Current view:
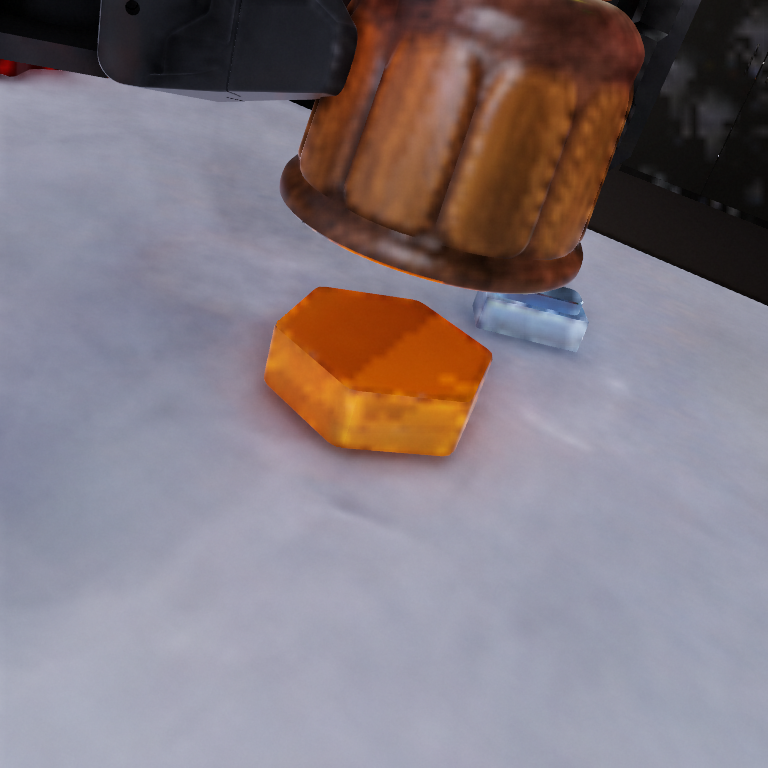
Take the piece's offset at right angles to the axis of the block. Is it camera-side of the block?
Yes.
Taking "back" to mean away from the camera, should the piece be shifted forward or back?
back
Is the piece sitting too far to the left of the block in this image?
No
